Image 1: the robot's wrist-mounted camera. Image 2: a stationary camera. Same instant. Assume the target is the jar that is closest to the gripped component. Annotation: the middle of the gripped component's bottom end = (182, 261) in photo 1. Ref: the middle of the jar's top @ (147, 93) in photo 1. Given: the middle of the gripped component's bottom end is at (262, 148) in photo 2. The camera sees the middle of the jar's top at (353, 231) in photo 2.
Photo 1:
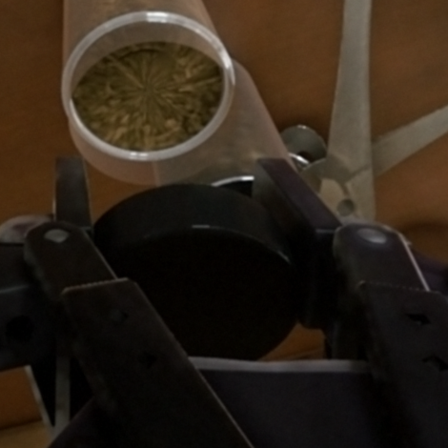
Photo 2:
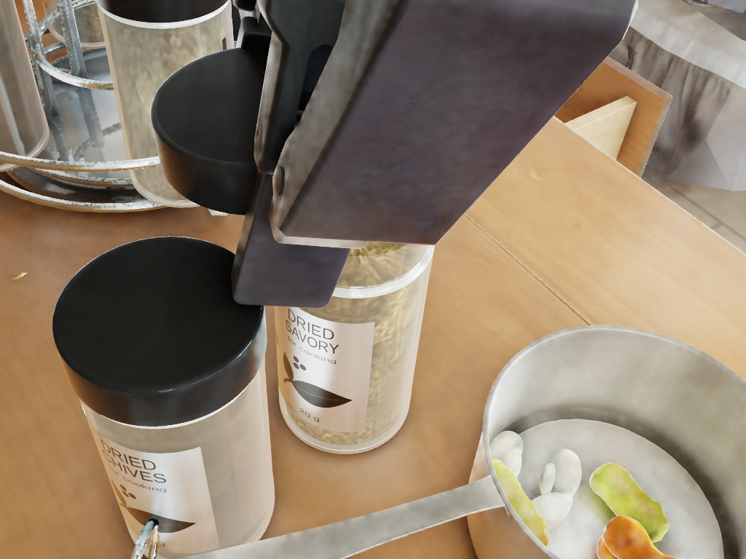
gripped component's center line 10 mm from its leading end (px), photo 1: (189, 299)
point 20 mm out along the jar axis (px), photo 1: (157, 139)
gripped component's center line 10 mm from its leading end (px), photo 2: (258, 110)
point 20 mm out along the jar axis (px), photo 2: (356, 171)
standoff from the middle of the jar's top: 33 mm
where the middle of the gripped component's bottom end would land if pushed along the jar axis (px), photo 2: (268, 254)
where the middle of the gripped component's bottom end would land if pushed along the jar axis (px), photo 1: (162, 167)
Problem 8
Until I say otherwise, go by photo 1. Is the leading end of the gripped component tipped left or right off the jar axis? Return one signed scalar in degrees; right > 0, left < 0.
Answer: +0.9
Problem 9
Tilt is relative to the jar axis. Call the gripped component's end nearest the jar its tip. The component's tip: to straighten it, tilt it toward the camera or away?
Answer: Away, by 2.4°.
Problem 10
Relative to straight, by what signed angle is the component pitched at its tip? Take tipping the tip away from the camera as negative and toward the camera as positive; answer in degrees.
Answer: +2.4°
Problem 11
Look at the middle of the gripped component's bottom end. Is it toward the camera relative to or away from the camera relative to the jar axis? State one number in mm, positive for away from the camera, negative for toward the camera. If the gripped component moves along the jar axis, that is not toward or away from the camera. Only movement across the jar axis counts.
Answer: +23
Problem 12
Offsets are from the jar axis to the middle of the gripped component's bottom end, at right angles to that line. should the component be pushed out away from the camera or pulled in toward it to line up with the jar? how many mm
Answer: pulled in toward the camera, 23 mm
